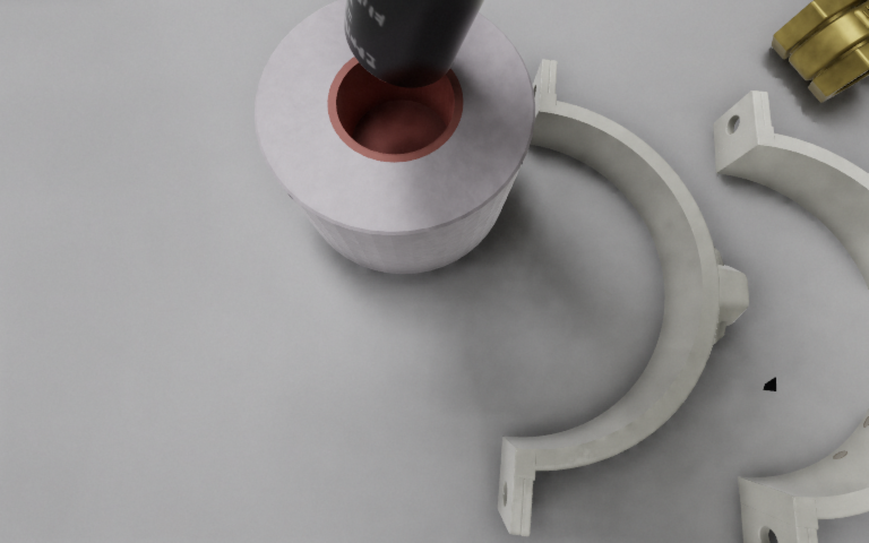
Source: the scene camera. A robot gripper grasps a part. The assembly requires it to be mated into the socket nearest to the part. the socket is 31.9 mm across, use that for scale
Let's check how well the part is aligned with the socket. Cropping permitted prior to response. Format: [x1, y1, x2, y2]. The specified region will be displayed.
[280, 0, 510, 230]
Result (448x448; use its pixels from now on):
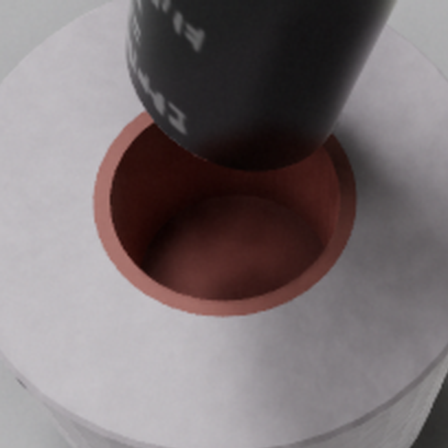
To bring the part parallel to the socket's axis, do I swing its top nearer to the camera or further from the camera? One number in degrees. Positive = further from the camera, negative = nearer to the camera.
6
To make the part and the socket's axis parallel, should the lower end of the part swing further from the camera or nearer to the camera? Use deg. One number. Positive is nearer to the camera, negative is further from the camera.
6
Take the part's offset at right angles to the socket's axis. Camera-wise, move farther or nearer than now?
Nearer
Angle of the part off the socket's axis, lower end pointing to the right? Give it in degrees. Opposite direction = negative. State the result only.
-15
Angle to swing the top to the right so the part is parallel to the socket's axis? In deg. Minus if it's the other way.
-15
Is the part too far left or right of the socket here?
right
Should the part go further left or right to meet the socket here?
left
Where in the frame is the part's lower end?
(235, 76)
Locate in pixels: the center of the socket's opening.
(225, 196)
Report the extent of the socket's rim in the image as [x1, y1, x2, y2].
[110, 99, 339, 300]
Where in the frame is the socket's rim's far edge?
(215, 99)
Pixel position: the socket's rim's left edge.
(109, 207)
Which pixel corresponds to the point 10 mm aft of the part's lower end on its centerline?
(253, 15)
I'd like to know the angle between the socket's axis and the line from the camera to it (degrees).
37°
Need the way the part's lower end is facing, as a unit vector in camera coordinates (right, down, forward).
[-0.29, 0.16, 0.94]
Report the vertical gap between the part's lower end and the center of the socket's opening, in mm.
10.9 mm
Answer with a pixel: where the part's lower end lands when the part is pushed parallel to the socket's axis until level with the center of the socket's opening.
(241, 138)
